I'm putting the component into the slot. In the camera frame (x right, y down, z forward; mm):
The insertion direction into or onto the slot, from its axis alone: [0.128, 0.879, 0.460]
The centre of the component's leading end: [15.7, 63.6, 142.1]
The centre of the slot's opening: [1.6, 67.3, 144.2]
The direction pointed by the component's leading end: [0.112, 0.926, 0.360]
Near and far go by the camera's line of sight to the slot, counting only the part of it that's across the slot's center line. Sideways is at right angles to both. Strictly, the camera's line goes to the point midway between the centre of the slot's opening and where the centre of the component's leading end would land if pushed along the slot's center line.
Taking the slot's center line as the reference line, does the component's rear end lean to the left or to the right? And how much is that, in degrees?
1° right

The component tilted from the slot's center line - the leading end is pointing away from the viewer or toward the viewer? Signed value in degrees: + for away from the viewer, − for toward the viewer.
-6

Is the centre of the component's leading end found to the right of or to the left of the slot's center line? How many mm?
14.5 mm right

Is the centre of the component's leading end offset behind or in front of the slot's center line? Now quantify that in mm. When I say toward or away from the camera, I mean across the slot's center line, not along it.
1.3 mm in front
